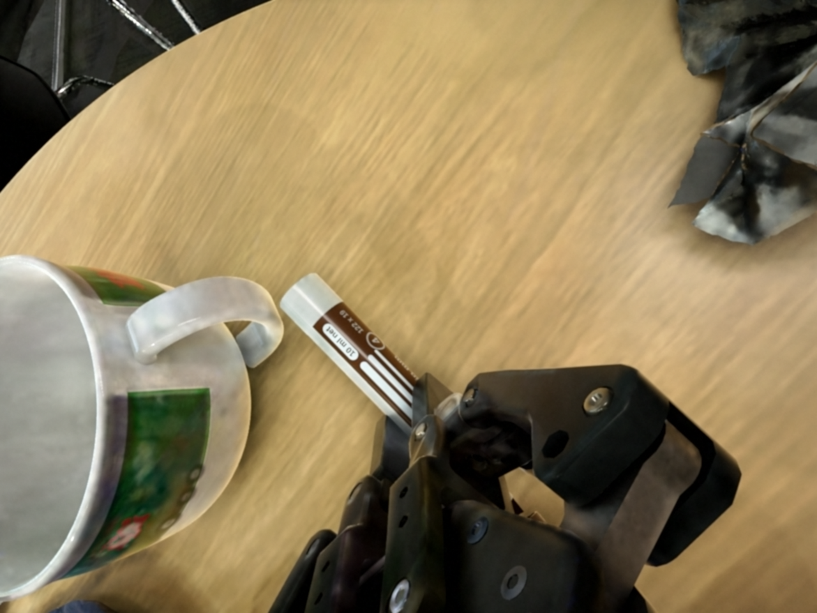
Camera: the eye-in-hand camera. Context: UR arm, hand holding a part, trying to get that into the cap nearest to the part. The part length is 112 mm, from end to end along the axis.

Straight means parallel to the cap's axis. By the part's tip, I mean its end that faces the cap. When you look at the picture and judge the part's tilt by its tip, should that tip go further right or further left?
The tip should go further left.

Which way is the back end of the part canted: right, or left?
It's canted left.

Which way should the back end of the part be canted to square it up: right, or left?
It should be canted right.

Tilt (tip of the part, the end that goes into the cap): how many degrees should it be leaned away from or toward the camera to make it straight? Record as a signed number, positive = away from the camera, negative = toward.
-13°

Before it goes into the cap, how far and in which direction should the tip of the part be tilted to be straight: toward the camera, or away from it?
13° toward the camera

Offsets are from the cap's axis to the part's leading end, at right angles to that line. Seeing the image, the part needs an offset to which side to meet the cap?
The left

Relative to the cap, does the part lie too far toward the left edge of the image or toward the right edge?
It lies too far toward the right edge.

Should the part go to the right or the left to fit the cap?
It should go to the left.
